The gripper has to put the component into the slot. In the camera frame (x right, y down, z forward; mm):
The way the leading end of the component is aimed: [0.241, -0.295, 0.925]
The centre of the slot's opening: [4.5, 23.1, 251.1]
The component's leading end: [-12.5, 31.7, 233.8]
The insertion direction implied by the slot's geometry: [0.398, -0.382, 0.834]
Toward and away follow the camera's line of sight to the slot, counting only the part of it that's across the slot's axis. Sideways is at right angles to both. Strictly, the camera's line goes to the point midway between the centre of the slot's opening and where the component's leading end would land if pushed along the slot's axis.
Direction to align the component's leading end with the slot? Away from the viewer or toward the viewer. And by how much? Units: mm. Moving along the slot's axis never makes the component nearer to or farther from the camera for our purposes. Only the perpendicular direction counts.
5 mm toward
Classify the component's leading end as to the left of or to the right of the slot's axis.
left
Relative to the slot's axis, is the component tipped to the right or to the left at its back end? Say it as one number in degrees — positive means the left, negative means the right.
-4
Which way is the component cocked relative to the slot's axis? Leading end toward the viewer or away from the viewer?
away
